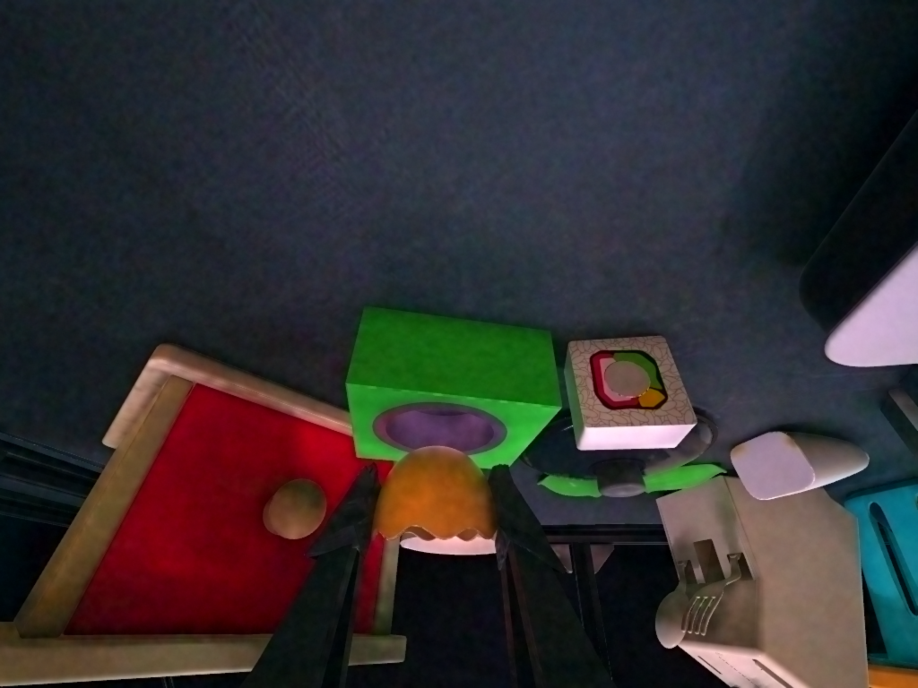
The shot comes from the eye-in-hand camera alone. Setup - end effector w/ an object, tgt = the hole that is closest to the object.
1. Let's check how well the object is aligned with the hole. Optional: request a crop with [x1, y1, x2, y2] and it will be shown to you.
[320, 390, 530, 600]
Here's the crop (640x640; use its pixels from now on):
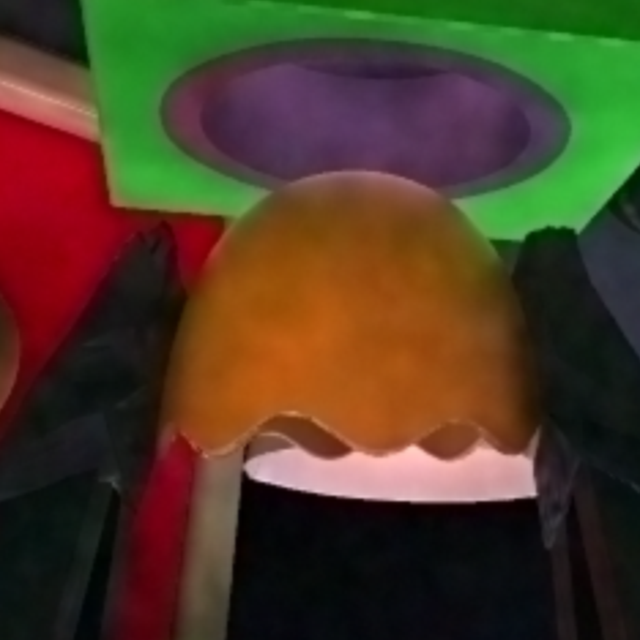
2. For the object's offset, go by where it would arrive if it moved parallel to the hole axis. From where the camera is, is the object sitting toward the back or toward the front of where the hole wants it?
front
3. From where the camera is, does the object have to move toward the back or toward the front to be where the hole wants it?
back
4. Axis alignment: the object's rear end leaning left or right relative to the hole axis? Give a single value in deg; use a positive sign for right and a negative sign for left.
+1
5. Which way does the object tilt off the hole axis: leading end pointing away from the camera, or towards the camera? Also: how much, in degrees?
towards, 7°
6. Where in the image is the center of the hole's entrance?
(365,133)
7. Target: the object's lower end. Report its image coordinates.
(359,176)
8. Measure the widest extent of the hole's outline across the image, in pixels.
331 px
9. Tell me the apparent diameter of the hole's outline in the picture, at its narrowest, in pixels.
132 px
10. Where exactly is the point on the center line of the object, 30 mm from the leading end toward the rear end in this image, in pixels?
(348,448)
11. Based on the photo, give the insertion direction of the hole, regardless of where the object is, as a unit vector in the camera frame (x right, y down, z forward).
[0.03, -0.80, 0.60]
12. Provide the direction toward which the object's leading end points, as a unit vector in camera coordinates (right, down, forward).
[0.01, -0.87, 0.49]
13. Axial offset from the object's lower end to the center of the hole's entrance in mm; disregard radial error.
6.8 mm
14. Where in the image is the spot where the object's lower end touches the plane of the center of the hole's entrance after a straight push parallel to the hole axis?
(362,124)
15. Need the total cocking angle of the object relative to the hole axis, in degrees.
8°
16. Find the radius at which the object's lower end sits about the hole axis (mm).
2.8 mm
